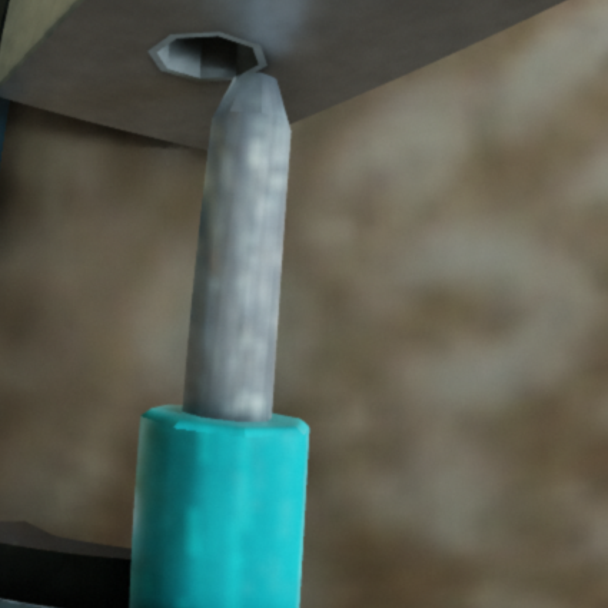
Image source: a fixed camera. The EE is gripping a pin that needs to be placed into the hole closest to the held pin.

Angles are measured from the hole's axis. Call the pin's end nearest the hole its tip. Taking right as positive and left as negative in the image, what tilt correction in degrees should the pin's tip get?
-5°
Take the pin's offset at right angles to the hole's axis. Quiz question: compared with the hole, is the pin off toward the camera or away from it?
Away from it
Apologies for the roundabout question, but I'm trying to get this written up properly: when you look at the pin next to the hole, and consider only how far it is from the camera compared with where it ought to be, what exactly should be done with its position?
Move it closer to the camera
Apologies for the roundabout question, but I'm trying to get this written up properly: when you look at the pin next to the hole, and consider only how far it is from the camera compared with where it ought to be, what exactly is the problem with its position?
It's too far from the camera
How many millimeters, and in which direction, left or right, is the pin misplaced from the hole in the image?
6.0 mm, right
